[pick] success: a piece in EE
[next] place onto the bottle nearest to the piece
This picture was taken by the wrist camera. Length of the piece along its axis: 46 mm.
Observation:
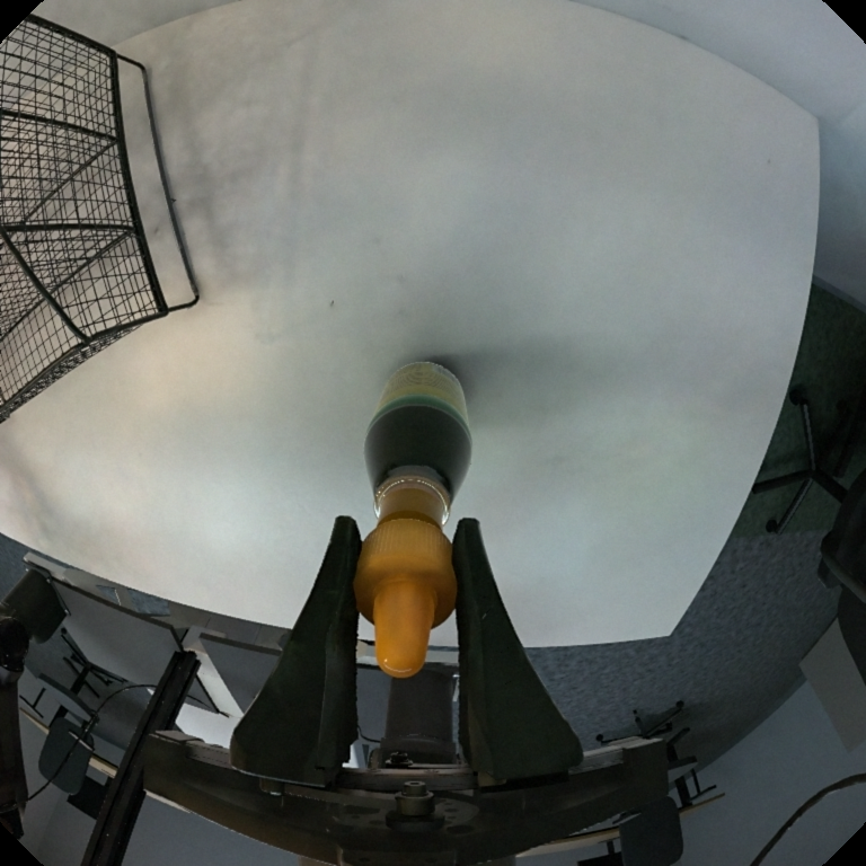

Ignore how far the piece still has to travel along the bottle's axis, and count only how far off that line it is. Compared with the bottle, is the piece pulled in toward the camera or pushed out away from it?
Pulled in

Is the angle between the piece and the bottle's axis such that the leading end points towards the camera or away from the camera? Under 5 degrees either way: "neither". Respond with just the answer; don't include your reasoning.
away
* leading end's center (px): (407, 560)
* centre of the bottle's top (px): (408, 538)
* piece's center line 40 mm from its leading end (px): (401, 650)
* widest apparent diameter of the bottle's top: 70 px
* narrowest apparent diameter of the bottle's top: 53 px
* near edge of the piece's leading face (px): (411, 518)
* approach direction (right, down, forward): [0.01, -0.41, 0.91]
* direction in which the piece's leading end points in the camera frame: [-0.02, -0.26, 0.97]
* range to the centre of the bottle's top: 14.8 cm
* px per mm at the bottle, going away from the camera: 2.1
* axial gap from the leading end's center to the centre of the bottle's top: 19 mm
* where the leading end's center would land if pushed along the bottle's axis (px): (410, 525)
